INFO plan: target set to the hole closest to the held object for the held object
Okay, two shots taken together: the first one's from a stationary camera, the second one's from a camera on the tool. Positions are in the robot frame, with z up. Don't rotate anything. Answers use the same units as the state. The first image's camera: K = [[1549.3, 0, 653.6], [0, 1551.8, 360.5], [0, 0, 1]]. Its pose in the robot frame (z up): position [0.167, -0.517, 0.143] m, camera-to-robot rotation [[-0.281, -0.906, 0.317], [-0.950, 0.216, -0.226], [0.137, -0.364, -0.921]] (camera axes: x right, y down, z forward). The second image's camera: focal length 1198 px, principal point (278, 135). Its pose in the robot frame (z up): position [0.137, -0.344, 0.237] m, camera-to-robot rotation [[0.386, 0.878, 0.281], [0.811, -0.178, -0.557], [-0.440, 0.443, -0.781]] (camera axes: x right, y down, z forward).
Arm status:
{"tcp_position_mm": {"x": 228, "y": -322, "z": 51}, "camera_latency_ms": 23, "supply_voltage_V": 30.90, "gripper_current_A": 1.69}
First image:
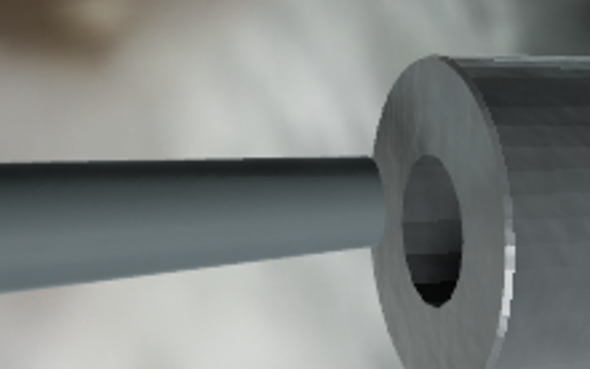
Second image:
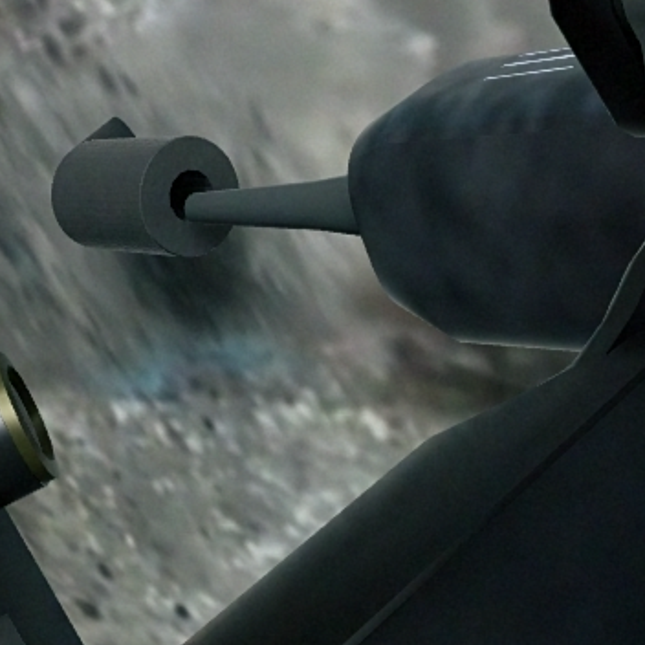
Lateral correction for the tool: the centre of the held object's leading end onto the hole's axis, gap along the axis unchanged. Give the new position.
{"x": 227, "y": -321, "z": 47}
